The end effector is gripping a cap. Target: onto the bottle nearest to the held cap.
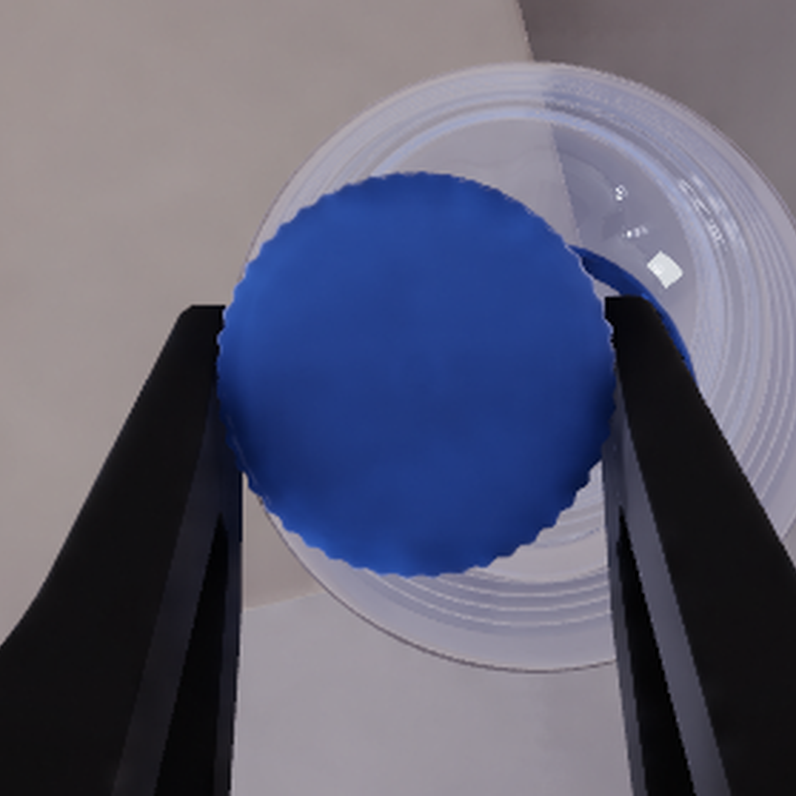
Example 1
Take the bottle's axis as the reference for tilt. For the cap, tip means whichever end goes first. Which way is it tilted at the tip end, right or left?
left
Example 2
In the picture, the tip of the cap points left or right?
left
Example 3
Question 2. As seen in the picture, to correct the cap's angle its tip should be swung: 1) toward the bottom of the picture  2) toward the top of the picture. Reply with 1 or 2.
2
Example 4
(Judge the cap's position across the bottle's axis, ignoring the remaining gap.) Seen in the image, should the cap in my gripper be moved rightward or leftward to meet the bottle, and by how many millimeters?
Rightward, 9.0 mm
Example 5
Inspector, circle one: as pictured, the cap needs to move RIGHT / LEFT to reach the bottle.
Right
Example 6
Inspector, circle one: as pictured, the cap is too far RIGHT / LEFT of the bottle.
Left
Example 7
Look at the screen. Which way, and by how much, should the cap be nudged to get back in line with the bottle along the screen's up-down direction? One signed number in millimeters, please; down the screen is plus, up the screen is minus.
+6.0 mm
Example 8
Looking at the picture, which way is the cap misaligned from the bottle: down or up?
Up
